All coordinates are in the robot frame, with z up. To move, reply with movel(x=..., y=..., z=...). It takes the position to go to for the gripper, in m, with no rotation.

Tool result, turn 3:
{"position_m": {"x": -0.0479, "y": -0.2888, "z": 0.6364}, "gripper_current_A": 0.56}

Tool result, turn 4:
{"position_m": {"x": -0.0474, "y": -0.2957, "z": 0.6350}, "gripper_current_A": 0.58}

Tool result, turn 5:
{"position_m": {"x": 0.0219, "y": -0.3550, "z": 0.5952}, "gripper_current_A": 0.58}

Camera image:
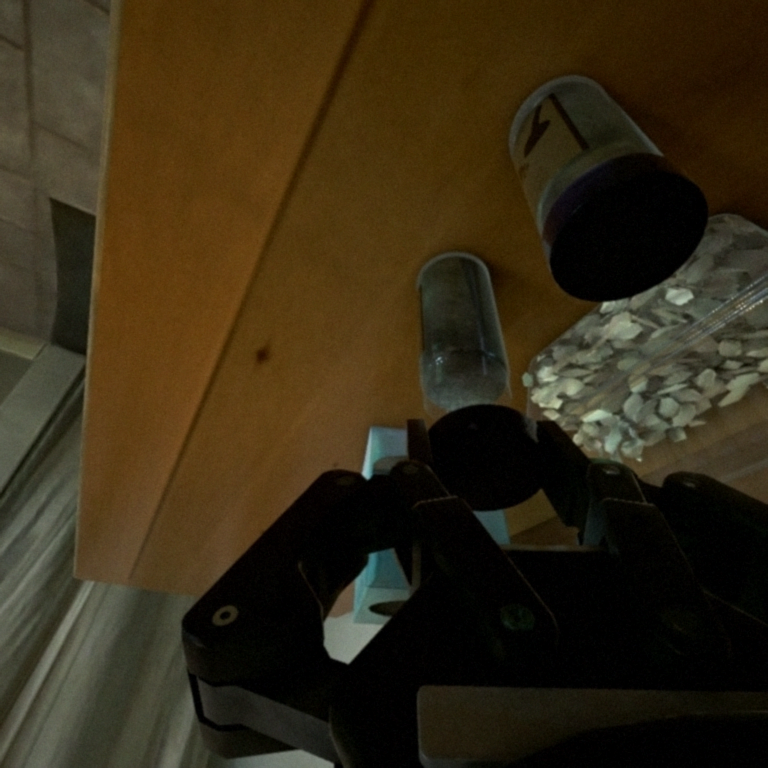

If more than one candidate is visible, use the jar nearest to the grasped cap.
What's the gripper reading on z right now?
0.5952 m
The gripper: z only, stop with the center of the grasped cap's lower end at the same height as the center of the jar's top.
movel(x=0.0219, y=-0.3550, z=0.5542)
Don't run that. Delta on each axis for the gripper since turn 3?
{"x": 0.0698, "y": -0.0662, "z": -0.0412}
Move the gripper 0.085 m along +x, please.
movel(x=0.1069, y=-0.3550, z=0.5952)
